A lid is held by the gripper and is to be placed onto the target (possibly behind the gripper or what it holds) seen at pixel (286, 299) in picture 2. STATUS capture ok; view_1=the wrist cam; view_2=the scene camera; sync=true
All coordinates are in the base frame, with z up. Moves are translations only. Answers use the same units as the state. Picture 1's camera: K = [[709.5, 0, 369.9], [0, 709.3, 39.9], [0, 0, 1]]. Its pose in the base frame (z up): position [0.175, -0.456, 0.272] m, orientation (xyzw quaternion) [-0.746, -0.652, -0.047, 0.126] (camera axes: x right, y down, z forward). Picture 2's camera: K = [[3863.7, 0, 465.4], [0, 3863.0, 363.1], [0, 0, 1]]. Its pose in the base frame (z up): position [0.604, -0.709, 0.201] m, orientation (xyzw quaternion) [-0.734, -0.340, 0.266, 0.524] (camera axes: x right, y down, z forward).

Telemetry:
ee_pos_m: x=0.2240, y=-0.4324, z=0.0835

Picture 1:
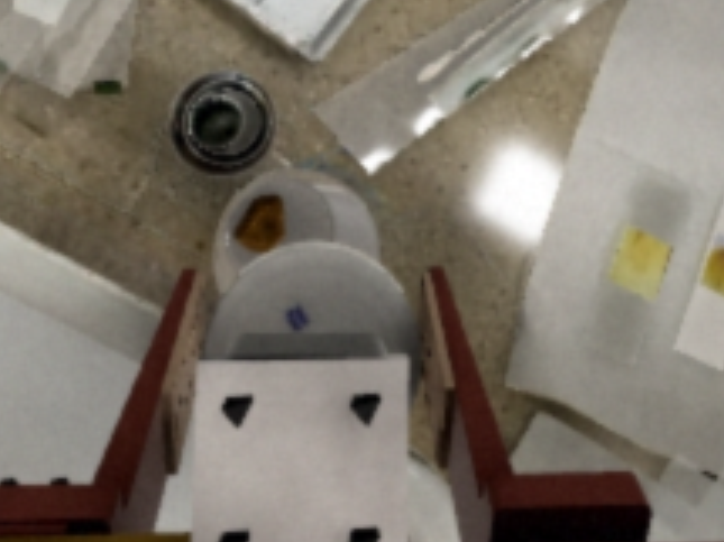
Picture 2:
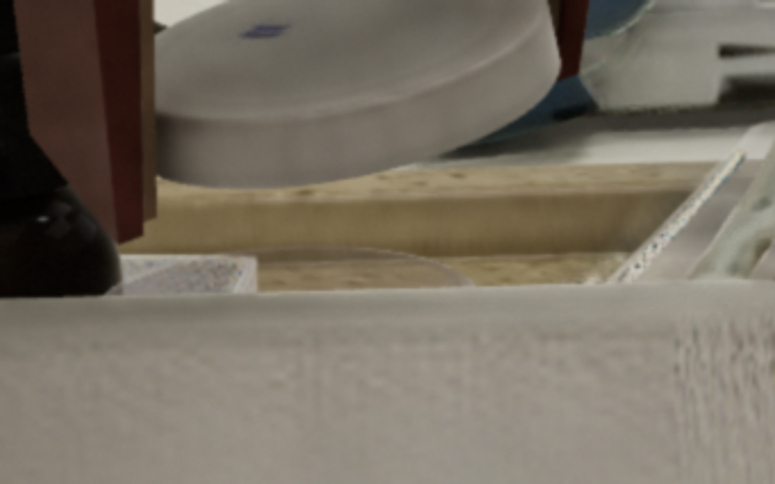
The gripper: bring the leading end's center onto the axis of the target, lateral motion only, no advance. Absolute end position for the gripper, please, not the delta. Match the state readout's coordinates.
x=0.2057, y=-0.4294, z=0.0835
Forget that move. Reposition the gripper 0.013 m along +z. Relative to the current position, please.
x=0.0000, y=0.0000, z=0.0130
